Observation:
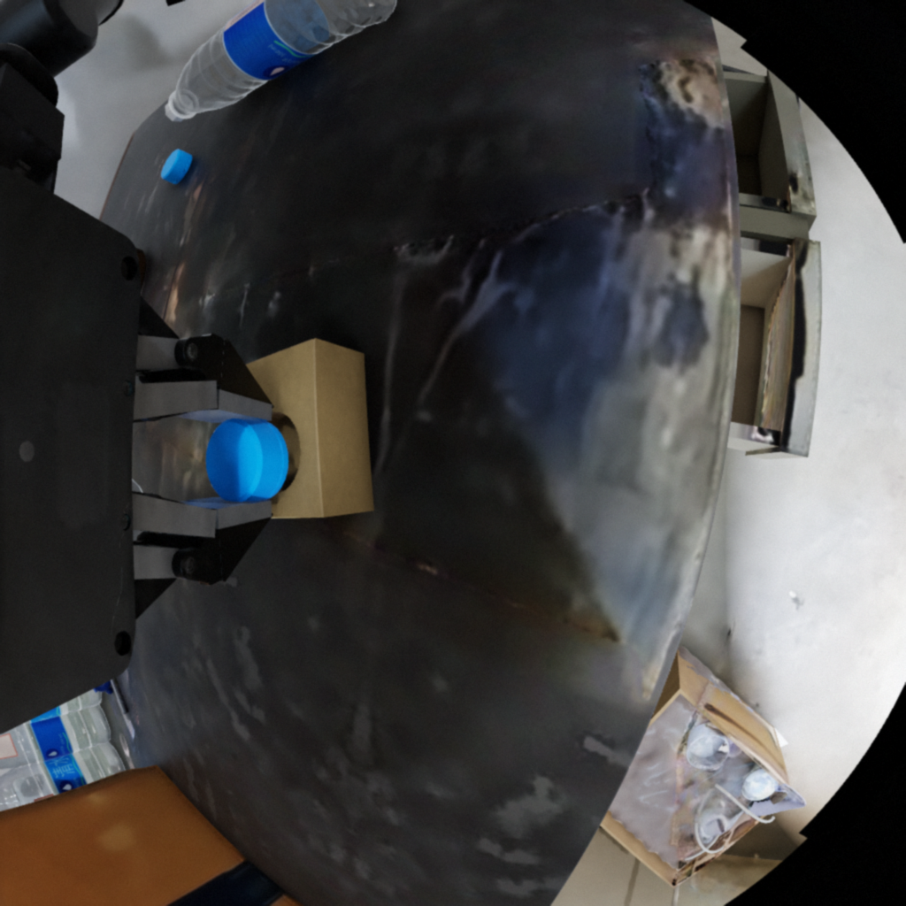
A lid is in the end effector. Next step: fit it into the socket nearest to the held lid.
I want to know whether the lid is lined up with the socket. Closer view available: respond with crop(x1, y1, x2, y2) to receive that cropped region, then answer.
crop(190, 360, 350, 520)
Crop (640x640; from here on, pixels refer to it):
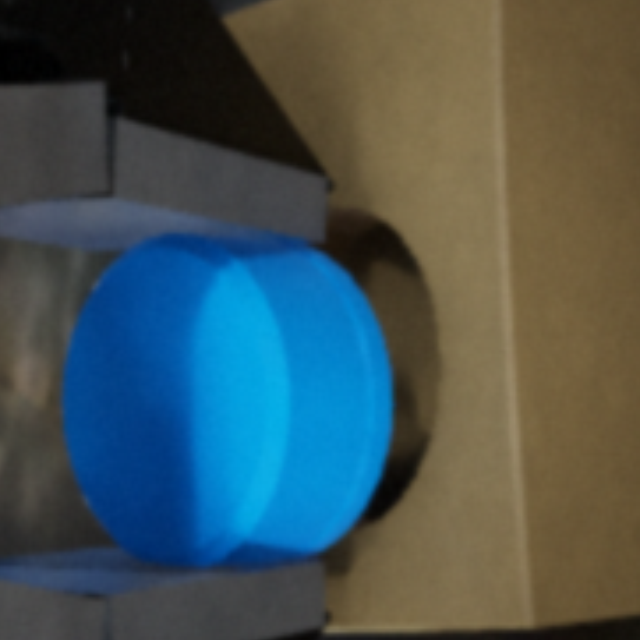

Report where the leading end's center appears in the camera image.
(275, 401)

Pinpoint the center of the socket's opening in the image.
(330, 370)

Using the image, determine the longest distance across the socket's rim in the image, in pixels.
327 px

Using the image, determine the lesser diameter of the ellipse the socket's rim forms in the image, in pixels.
205 px

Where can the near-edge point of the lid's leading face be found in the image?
(396, 404)

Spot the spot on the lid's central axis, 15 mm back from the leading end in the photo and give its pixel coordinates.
(162, 402)

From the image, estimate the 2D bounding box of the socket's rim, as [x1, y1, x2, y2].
[235, 207, 440, 533]

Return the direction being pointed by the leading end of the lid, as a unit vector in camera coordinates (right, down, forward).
[0.31, 0.01, 0.95]

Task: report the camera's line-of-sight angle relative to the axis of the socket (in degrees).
50 degrees

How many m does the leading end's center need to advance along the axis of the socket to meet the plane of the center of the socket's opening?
0.0069 m

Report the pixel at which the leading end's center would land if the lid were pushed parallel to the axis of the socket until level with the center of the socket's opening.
(330, 401)

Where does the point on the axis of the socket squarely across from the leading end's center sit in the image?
(275, 368)

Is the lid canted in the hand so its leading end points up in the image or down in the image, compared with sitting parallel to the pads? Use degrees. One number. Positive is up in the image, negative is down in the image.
1

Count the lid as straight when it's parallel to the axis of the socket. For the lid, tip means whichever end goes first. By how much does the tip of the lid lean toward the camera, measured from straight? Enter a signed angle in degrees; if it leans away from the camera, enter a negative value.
-9°

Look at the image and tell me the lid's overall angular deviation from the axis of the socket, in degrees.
9 degrees
